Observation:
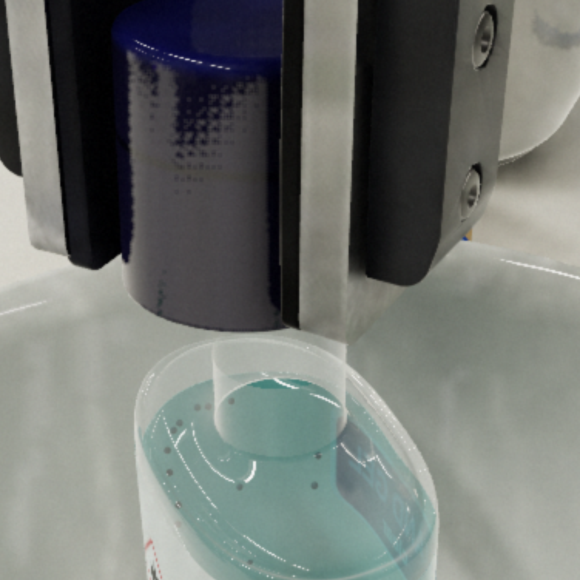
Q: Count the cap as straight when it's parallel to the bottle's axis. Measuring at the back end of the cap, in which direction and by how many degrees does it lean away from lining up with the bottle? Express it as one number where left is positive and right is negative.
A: -3°
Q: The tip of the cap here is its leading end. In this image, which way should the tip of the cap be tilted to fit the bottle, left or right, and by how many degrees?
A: Right, 3 degrees
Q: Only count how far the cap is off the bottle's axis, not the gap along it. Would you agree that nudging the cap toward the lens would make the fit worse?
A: Yes
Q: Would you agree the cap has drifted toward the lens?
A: Yes
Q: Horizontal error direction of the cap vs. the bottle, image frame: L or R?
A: L
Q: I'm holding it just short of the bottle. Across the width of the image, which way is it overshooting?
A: To the left.
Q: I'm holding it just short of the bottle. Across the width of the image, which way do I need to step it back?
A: To the right.
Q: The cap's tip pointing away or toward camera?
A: toward
